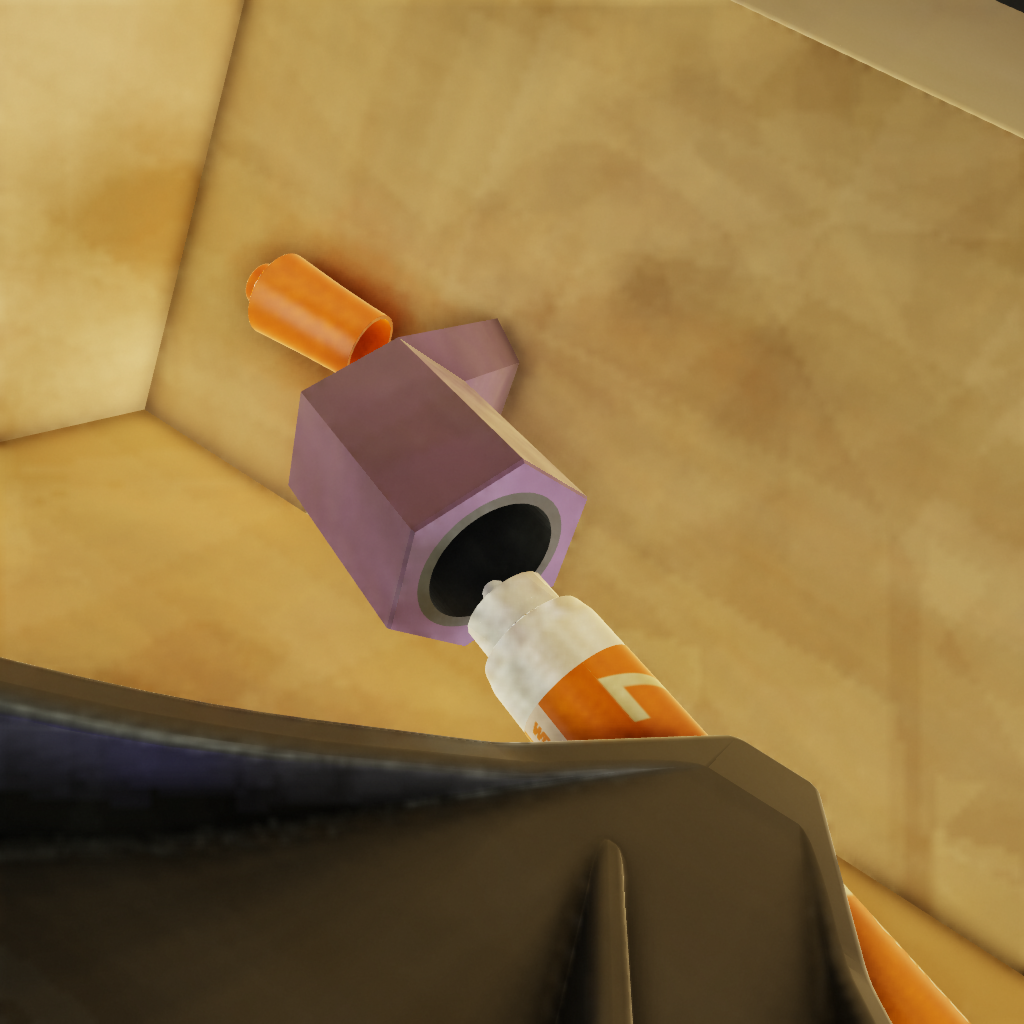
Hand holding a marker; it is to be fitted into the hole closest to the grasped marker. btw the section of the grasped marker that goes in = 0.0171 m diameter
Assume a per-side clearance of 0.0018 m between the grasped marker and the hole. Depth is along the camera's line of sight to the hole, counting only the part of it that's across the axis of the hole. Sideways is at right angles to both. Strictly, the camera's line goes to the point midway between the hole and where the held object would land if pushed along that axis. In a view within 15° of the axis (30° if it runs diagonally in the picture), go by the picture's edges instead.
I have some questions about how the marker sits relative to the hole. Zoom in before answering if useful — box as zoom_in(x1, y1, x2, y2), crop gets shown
zoom_in(340, 440, 720, 820)
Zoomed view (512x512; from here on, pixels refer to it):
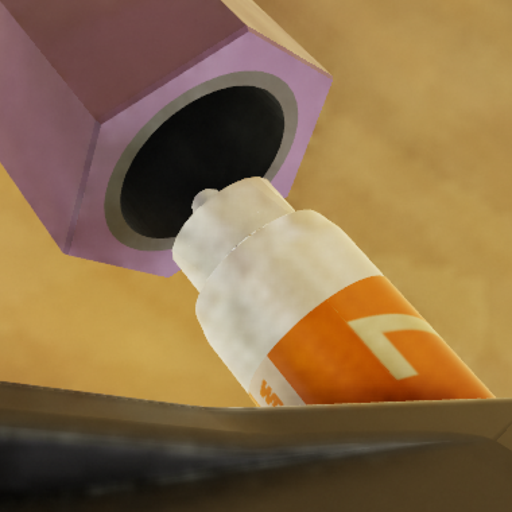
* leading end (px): (199, 194)
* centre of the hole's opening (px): (205, 164)
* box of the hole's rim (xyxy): [120, 85, 284, 238]
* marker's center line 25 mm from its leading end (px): (355, 380)
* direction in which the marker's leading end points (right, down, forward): [-0.59, -0.65, 0.48]
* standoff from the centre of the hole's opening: 3.4 mm
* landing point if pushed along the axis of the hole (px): (182, 173)
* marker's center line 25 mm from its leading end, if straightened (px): (348, 371)
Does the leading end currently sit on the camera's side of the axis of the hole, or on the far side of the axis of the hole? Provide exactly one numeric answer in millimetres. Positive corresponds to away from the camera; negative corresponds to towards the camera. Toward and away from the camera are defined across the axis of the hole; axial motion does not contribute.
-1.5
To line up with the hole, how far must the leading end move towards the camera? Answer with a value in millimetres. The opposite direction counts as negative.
-1.5
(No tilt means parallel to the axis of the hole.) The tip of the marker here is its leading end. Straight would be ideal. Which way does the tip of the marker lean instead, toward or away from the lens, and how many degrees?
Toward the lens, 7°
